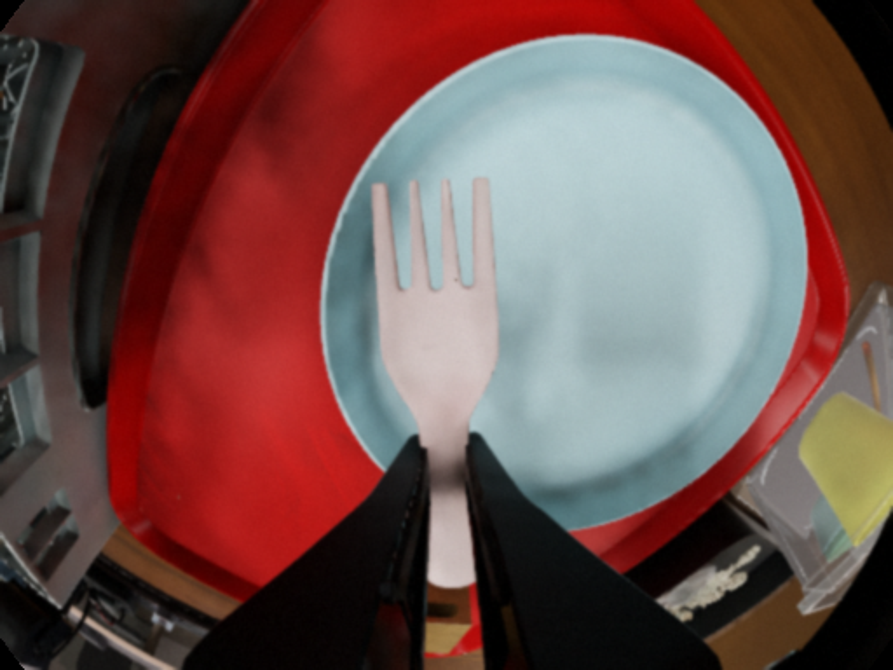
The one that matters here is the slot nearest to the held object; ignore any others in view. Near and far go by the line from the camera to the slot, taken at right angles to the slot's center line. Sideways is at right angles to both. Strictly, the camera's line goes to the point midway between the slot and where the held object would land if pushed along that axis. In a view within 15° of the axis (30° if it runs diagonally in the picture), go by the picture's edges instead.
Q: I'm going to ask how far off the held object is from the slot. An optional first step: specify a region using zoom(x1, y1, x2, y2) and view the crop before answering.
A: zoom(340, 440, 570, 670)
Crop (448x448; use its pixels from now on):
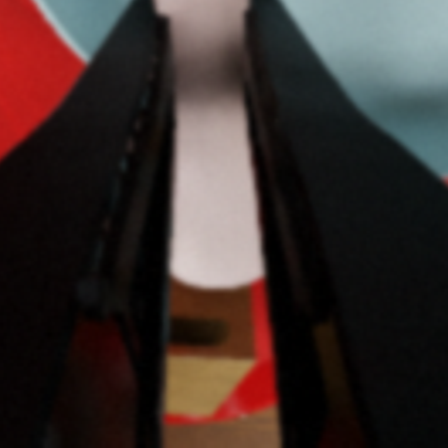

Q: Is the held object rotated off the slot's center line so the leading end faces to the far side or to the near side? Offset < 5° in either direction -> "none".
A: Far side

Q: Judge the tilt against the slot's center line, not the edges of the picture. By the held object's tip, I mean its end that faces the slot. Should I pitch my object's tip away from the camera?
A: No.

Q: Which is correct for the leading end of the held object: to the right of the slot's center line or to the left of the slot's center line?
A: Right

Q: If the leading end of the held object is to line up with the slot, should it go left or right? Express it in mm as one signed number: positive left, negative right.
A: +3

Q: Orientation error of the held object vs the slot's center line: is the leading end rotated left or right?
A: Right

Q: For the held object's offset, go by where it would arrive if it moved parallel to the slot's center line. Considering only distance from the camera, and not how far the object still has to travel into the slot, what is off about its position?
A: It is too far from the camera

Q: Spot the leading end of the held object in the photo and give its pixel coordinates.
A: (221, 282)

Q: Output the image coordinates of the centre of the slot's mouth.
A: (179, 331)

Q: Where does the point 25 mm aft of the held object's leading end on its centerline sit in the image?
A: (218, 238)

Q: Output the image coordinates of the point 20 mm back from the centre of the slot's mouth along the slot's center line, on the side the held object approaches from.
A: (196, 299)

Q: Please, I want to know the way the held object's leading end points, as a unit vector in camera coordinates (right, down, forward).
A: [0.04, 0.87, 0.49]

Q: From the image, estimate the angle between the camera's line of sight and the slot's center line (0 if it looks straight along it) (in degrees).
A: 26

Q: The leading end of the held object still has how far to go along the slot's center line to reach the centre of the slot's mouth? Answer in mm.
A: 23 mm

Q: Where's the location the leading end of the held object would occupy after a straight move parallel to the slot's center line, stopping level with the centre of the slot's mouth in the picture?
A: (200, 320)

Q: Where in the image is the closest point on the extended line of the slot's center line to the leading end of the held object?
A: (199, 293)
